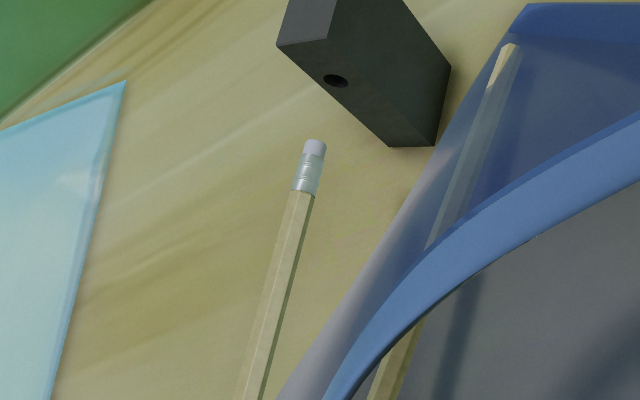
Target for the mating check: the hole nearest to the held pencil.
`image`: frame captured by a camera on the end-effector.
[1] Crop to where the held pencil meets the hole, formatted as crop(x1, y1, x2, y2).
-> crop(210, 20, 470, 280)
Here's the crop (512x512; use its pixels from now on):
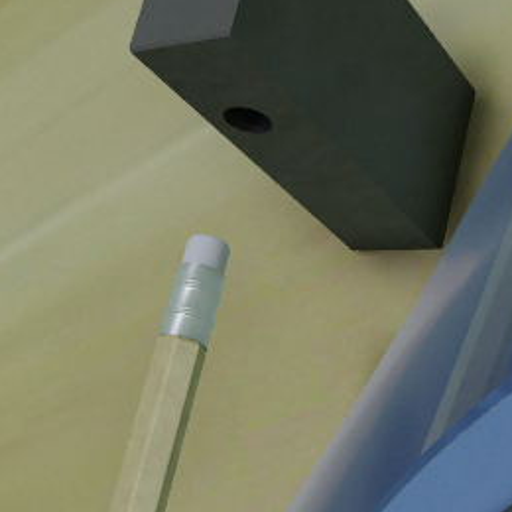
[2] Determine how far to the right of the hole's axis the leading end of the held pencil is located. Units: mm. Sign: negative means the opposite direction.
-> -0.7
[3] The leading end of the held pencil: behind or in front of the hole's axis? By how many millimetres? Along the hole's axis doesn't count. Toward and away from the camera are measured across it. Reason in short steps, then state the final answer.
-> Leading end at [210, 242], hole at [247, 120]
Gap along the axis ≈ 25.0 mm
Pushed straight in, it lands at [247, 105]
Its miss has a component of 13.9 px toward the viewer
Scale that way ≈ 2.74 px/mm
Offset = 13.9 / 2.74 = 5.1 mm
Answer: In front, 5.1 mm
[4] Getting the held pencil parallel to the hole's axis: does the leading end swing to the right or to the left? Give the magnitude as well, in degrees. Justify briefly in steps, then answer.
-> Leading end at [210, 242]
30 mm back along its center line: [162, 416]
If it were straight, that would be at [161, 419]
The difference has a component of 0.5 px to the right
At about 6.53 px/mm, that's 0.5 / 6.53 = 0.1 mm
Its back end leans asin(0.1 / 30) = 0° that way
Answer: 0°
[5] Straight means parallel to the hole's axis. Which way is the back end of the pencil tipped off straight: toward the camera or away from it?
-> The back end is tipped toward the camera.
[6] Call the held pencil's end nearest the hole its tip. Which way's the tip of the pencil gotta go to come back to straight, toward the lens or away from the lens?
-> Toward
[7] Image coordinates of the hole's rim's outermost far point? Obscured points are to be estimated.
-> [244, 131]
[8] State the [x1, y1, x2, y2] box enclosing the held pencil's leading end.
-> [189, 232, 231, 252]
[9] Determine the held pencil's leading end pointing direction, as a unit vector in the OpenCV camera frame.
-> [0.24, -0.92, 0.32]
